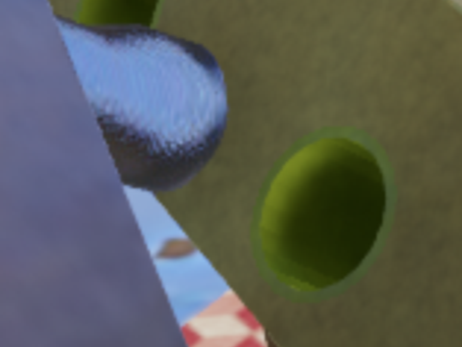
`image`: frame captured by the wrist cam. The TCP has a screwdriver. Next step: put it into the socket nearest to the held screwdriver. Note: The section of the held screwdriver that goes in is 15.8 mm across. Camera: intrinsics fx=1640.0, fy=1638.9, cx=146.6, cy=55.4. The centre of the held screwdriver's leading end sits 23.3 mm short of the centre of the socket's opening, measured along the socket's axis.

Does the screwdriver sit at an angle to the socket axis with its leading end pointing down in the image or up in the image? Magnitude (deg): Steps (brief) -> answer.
Leading end at x=190, y=121
10 mm back along its center line: x=117, y=100
If it were straight, that would be at x=122, y=88
The difference has a component of 12.8 px down in the image
At about 10.11 px/mm, that's 12.8 / 10.11 = 1.3 mm
Its tail end leans asin(1.3 / 10) = 7° that way, so its leading end points up in the image
=> 7 degrees up
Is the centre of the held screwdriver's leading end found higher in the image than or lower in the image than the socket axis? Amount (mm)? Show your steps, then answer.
Leading end at x=190, y=121, socket at x=320, y=212
Gap along the axis ≈ 23.3 mm
Pushed straight in, it lands at x=331, y=188
Its miss has a component of 26.4 px up in the image
Scale that way ≈ 8.96 px/mm
Offset = 26.4 / 8.96 = 2.9 mm
=> 2.9 mm higher
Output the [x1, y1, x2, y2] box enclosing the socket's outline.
[260, 137, 385, 290]
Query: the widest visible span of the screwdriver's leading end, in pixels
131
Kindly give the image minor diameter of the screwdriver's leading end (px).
87
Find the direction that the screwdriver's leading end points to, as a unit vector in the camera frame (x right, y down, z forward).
[0.74, 0.23, 0.63]
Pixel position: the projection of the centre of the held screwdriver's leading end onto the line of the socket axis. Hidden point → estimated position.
x=178, y=147
